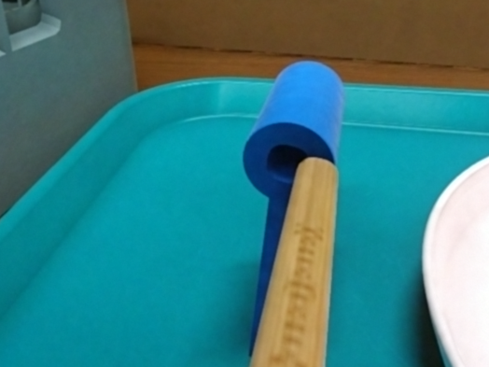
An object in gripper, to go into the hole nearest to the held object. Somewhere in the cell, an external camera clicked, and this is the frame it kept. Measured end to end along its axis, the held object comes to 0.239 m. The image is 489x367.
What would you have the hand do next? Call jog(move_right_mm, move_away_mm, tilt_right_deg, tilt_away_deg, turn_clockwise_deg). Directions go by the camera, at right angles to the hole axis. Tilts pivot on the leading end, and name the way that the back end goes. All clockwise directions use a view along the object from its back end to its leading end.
jog(-5.5, 4.1, -1, 2, 0)
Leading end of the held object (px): (317, 173)
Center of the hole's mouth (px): (287, 164)
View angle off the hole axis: 29°
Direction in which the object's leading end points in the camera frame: [0.27, -0.34, 0.90]
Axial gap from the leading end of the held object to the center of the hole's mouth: 8 mm
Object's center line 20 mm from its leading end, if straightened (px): (303, 242)
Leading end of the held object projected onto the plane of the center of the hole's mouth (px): (321, 153)
